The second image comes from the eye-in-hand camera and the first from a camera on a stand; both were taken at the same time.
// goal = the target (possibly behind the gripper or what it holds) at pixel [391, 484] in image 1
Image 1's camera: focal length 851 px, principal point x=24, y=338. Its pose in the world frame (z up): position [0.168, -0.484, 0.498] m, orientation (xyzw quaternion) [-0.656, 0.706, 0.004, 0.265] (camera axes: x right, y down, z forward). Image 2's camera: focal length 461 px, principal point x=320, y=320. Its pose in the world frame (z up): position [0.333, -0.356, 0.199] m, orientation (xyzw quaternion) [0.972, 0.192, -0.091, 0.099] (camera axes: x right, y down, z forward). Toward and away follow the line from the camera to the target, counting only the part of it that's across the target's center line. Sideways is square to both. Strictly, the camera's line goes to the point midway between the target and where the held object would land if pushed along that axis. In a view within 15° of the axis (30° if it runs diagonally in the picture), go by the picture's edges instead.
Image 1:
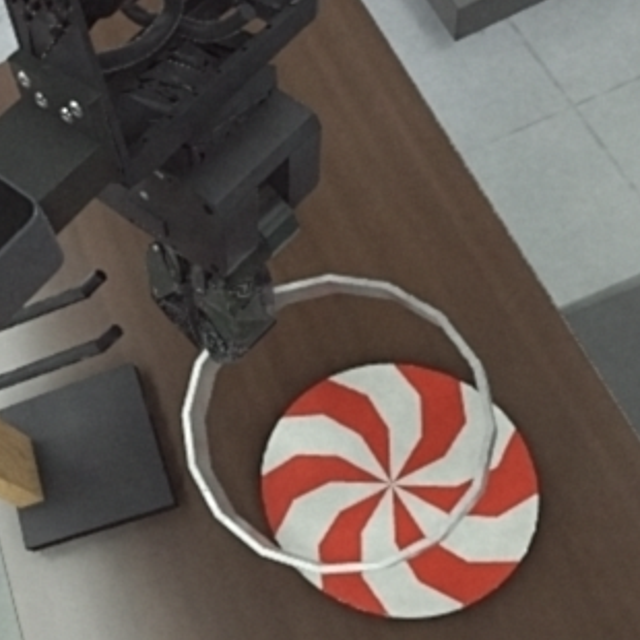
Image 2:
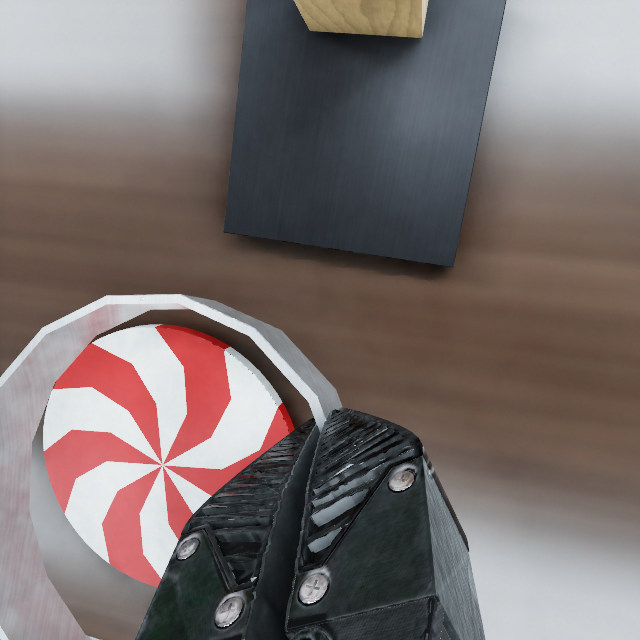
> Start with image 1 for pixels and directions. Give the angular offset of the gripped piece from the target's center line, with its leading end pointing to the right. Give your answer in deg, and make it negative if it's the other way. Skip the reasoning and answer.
10
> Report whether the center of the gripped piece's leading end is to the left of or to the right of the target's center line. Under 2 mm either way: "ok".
left
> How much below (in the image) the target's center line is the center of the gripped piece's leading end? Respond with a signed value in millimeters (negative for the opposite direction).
-24
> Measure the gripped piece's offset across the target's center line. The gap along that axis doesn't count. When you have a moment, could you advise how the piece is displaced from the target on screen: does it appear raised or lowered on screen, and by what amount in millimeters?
Raised, 24 mm
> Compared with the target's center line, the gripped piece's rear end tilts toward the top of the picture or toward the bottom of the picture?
down
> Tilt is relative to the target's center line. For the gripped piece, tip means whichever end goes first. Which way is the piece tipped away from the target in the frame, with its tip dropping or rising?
rising
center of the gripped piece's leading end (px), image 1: x=335, y=424
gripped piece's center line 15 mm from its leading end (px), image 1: x=328, y=421
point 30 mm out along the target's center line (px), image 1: x=391, y=472
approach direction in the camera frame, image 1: [0.38, 0.34, 0.86]
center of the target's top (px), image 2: x=162, y=465
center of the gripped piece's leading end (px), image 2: x=177, y=491
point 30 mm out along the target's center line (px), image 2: x=122, y=498
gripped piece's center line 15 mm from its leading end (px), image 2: x=152, y=505
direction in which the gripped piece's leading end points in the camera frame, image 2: [0.26, 0.05, 0.96]
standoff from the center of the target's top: 40 mm
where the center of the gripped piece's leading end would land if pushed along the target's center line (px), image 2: x=222, y=446
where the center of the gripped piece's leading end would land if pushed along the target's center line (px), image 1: x=340, y=443
